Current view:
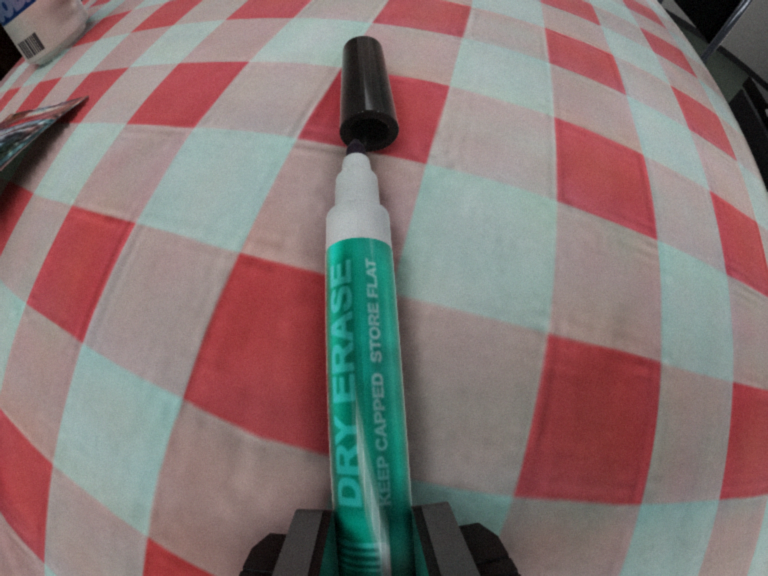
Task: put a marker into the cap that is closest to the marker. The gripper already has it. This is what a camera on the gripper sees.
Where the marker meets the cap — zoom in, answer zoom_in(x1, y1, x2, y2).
zoom_in(280, 90, 420, 230)
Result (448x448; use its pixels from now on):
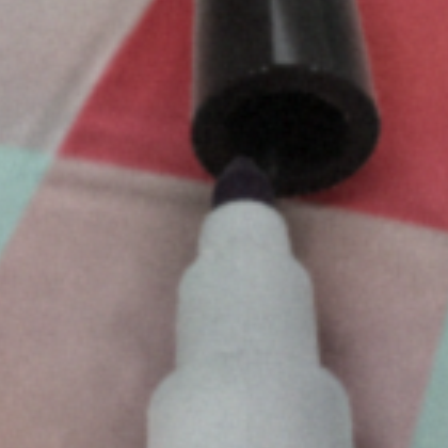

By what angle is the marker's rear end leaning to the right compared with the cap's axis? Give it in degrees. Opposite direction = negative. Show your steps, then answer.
Leading end at (242, 160)
20 mm back along its center line: (246, 339)
If it were straight, that would be at (251, 346)
The difference has a component of 4.0 px to the left
At about 13.09 px/mm, that's 4.0 / 13.09 = 0.3 mm
Its rear end leans asin(0.3 / 20) = 1° that way, so its leading end points to the right
So: -1

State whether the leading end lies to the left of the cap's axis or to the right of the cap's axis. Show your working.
Leading end at (242, 160), cap at (286, 137)
Gap along the axis ≈ 1.0 mm
Pushed straight in, it lands at (241, 152)
Its miss has a component of 45.2 px to the left
Scale that way ≈ 11.6 px/mm
Offset = 45.2 / 11.6 = 3.9 mm
So: Left

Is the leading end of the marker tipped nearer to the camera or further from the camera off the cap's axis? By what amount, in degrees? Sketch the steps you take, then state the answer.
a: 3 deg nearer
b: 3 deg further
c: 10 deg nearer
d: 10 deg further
If it were straight, the marker would be seen about 46° from end-on
It's seen about 43° from end-on
Its rear end leans 46 - 43 = 3° nearer to the camera, so its leading end points further from the camera
So: b

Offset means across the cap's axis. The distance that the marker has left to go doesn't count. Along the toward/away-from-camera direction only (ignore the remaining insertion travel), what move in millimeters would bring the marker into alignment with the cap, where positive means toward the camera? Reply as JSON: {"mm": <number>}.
{"mm": 1.6}

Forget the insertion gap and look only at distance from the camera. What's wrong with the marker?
Too far from the camera.
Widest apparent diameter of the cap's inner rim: 127 px
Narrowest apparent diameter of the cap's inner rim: 87 px
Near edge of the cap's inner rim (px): (284, 91)
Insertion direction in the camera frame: [-0.08, -0.94, 0.34]
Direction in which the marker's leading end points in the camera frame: [-0.06, -0.92, 0.38]
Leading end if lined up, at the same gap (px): (286, 145)
